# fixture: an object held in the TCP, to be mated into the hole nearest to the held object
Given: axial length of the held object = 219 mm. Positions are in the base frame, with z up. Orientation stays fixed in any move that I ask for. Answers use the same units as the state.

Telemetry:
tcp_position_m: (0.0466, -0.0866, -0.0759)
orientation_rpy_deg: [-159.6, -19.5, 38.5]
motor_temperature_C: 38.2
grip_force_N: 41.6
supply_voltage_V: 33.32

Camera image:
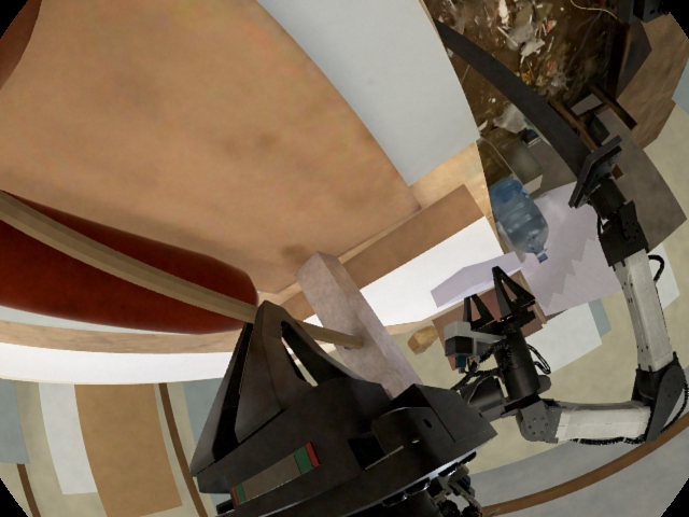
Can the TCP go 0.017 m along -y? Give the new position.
(0.0466, -0.1036, -0.0759)
